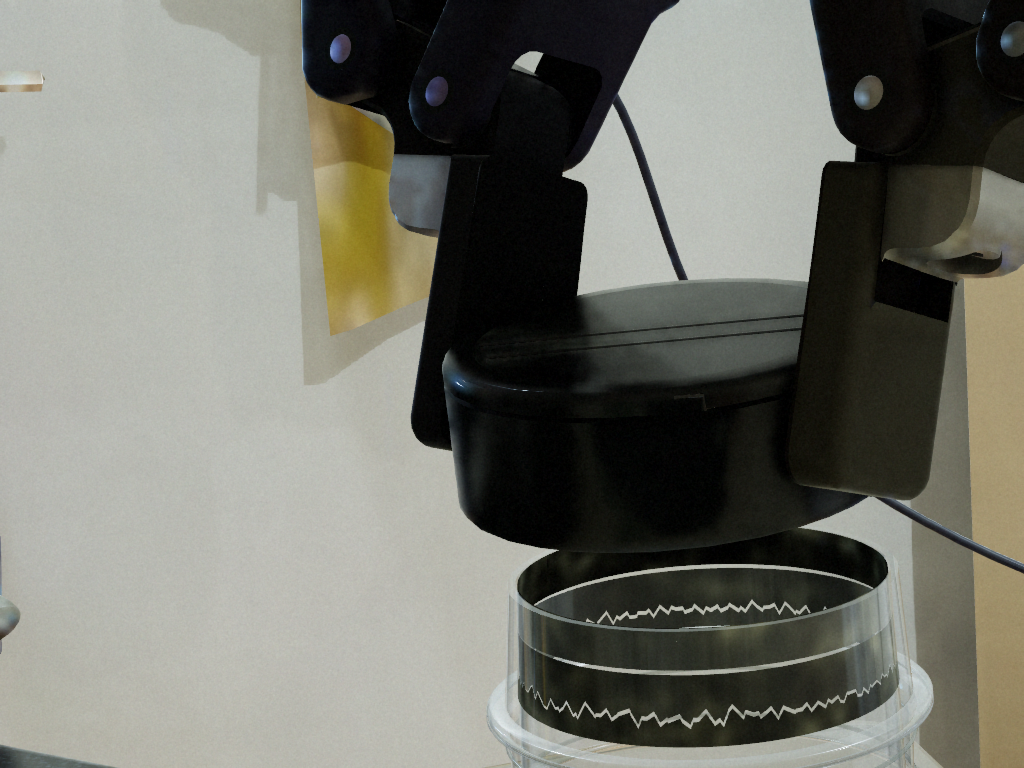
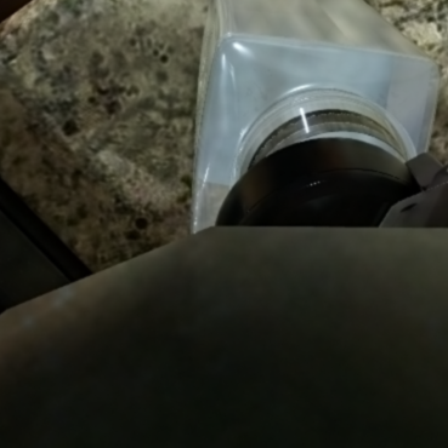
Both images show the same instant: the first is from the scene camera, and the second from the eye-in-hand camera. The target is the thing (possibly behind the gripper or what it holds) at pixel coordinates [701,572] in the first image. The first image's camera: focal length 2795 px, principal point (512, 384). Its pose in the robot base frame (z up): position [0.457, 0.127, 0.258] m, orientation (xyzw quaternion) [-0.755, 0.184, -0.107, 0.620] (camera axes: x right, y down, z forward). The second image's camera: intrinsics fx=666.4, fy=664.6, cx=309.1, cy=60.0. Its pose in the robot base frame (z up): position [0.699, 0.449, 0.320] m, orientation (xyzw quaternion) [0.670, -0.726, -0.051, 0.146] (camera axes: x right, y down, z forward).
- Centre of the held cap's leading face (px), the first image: (676, 480)
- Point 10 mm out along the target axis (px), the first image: (697, 494)
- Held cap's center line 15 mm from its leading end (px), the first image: (664, 365)
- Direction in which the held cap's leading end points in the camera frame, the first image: [0.12, 0.96, 0.26]
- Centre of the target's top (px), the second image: (336, 211)
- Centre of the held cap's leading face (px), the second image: (322, 234)
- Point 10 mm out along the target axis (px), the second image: (343, 230)
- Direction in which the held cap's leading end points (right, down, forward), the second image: [-0.18, -0.33, 0.93]
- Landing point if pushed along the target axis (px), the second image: (316, 213)
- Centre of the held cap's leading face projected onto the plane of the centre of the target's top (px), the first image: (681, 563)

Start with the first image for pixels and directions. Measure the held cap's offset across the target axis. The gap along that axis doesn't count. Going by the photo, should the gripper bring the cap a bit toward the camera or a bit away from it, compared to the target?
A bit toward the camera, 4.9 mm.

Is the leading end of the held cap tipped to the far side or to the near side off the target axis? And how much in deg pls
Far side, 3.2 deg

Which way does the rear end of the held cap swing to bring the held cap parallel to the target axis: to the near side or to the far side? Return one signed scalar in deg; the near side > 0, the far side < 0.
-3.2

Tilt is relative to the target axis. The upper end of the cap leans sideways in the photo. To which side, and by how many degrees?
Left, 2.7°

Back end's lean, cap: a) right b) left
b

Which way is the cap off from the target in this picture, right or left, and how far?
Left, 2.5 mm

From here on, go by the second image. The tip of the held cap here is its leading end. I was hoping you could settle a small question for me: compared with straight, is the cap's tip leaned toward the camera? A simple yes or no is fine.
Yes

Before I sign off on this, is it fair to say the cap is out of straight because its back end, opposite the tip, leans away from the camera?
Yes
